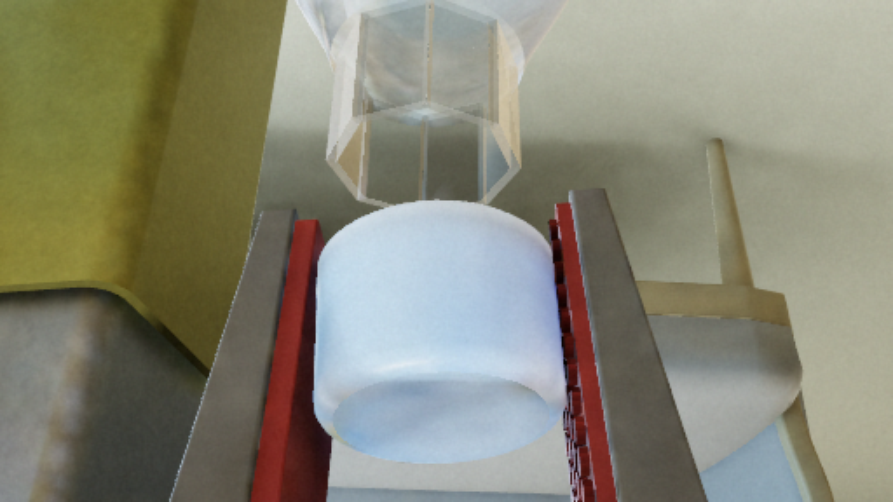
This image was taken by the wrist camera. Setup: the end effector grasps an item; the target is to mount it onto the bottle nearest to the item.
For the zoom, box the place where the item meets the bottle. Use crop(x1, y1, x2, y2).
crop(260, 0, 750, 490)
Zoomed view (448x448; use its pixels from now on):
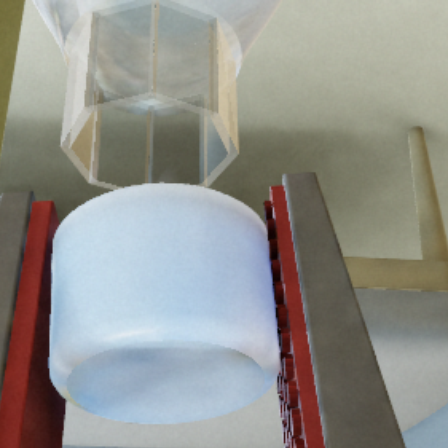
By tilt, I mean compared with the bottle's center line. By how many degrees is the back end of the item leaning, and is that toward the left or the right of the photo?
3°, toward the right.
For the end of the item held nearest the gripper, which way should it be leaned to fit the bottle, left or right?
left
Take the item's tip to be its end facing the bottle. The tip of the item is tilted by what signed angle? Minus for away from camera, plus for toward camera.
-4°
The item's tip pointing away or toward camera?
away
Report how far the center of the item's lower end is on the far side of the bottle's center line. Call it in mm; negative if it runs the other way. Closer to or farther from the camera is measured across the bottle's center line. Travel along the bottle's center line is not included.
6.4
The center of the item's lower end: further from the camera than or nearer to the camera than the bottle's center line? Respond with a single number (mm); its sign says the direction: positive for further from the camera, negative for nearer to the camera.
6.4
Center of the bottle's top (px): (150, 151)
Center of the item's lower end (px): (161, 244)
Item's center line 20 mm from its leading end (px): (165, 368)
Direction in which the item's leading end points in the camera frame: [-0.04, -0.82, 0.57]
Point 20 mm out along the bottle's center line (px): (144, 268)
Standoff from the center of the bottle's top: 12.5 mm
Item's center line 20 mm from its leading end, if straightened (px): (156, 372)
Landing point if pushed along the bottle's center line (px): (163, 175)
